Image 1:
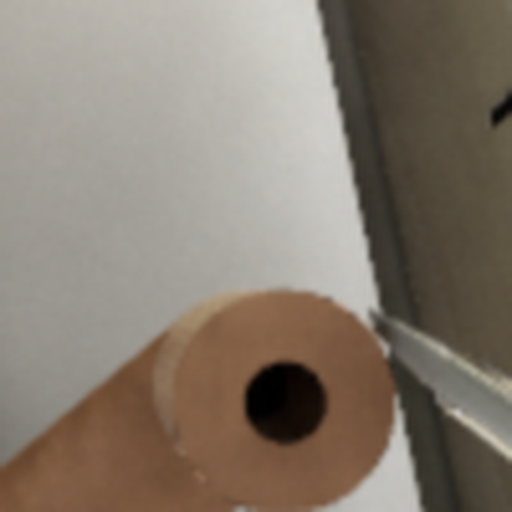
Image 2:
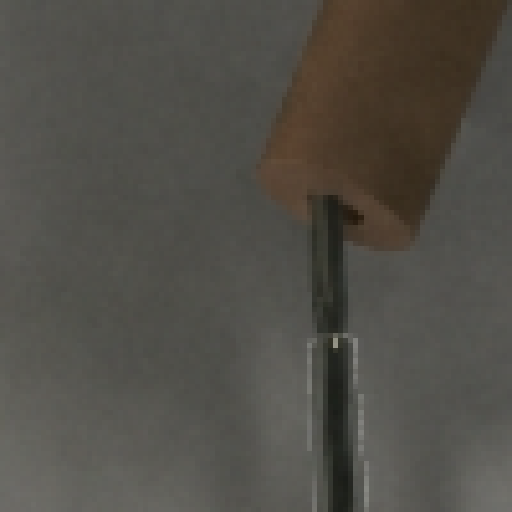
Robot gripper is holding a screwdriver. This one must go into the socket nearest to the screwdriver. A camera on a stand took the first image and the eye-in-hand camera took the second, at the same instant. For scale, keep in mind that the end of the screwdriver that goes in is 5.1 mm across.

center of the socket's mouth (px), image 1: x=285, y=402
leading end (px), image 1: x=374, y=323
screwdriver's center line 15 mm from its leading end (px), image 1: x=471, y=390
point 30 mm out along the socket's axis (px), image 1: x=335, y=427
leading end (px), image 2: x=325, y=195
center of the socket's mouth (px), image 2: x=334, y=208
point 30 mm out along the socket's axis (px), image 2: x=221, y=496
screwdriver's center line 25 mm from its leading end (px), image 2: x=338, y=463
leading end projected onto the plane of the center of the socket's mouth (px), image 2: x=333, y=175
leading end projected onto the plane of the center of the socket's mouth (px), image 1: x=371, y=323
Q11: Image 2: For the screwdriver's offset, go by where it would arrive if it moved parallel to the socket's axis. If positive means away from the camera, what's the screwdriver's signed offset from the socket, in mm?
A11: -8.6 mm
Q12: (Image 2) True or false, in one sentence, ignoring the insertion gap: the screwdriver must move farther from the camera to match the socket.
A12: True, it must move farther from the camera.
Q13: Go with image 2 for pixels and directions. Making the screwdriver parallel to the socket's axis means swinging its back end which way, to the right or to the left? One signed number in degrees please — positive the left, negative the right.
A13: 24
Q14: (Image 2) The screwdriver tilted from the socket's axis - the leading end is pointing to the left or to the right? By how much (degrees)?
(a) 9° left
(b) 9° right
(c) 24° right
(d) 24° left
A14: d
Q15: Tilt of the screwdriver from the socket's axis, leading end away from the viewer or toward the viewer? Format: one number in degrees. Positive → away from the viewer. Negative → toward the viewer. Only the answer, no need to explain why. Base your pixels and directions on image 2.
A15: 6
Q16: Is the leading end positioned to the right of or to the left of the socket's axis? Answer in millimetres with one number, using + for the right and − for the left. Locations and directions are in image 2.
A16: -1.3
